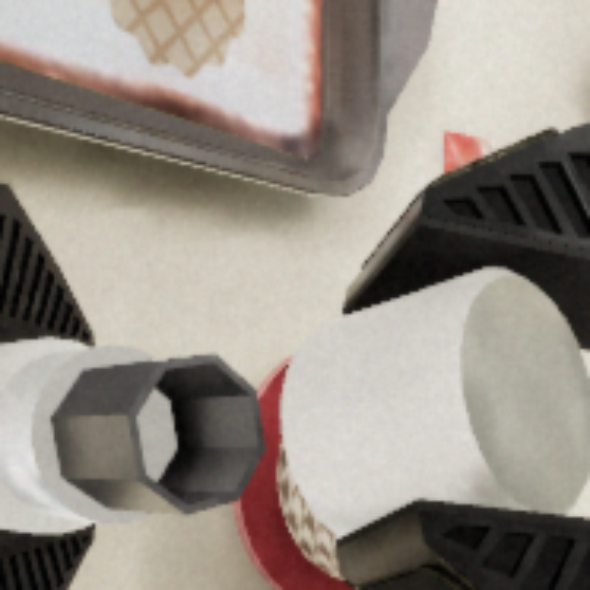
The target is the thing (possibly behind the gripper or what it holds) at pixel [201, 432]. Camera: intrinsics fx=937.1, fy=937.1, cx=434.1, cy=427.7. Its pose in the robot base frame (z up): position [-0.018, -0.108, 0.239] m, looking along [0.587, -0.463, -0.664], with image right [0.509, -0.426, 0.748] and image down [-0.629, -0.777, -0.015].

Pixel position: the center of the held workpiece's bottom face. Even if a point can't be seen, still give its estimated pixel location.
x=368, y=432
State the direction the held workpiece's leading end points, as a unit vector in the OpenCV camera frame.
[-0.77, 0.17, 0.61]
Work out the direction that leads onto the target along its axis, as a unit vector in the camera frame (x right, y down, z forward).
[-0.75, 0.02, 0.66]
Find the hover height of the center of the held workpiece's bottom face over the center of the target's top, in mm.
34 mm
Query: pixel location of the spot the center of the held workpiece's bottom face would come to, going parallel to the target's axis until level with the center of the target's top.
x=215, y=435
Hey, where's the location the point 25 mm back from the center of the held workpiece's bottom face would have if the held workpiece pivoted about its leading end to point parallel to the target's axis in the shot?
x=525, y=429
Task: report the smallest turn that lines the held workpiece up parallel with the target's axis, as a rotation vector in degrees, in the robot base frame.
[5, -8, 0]
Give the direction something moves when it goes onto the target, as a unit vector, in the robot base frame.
[0.00, 0.00, -1.00]
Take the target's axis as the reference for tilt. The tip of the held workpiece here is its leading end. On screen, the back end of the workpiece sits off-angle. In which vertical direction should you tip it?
Down
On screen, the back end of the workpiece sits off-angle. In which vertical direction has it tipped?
Up
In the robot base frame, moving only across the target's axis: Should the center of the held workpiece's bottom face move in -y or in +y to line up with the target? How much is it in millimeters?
+y, 2 mm
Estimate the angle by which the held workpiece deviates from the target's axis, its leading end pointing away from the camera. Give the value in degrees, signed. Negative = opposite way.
-3.3
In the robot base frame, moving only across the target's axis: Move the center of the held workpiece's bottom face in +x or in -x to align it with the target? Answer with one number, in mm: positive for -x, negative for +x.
2
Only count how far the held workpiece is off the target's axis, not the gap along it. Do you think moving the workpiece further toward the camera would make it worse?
No
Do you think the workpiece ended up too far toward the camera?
No
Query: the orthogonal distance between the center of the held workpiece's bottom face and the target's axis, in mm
3 mm
